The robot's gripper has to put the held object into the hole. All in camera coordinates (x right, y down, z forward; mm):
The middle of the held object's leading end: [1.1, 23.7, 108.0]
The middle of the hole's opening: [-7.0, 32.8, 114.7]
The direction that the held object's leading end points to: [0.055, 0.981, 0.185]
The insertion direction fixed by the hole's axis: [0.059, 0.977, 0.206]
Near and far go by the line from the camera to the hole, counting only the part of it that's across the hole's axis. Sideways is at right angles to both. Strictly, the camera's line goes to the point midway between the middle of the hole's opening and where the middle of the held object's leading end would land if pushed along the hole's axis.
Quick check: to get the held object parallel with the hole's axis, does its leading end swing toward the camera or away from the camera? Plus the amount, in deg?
away, 1 deg
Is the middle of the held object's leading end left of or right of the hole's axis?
right
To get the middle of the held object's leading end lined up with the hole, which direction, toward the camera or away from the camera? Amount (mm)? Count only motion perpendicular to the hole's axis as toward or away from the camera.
away, 5.2 mm
